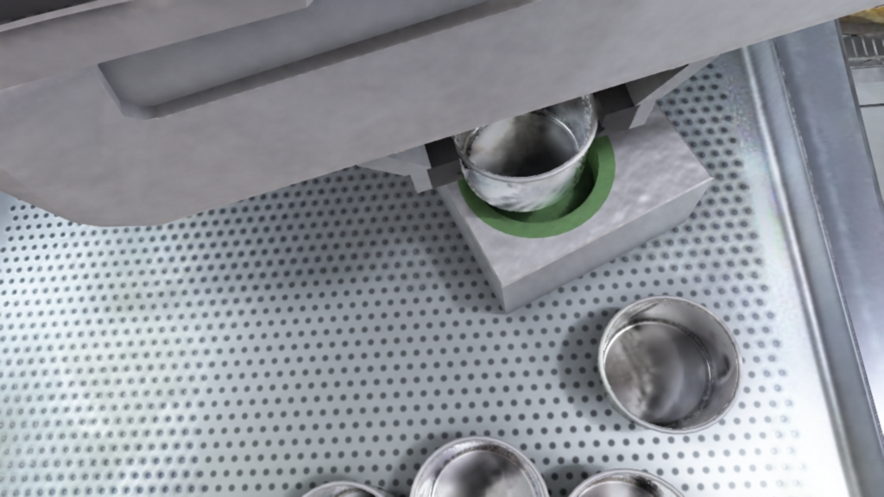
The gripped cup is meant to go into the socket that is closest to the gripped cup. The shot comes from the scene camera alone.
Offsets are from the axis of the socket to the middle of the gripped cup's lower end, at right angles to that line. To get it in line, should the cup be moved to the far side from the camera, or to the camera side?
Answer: To the far side from the camera, 1.1 mm.

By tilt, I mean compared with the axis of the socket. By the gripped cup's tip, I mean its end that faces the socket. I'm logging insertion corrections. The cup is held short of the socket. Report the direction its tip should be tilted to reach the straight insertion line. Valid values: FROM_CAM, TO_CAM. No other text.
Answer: FROM_CAM

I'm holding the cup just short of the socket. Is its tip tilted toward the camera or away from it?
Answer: Toward the camera.

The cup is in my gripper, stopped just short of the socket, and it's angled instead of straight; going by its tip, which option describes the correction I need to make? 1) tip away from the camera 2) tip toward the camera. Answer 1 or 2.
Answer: 1

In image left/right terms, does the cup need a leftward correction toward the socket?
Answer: No

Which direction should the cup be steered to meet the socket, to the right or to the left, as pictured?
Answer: It should be steered to the right.
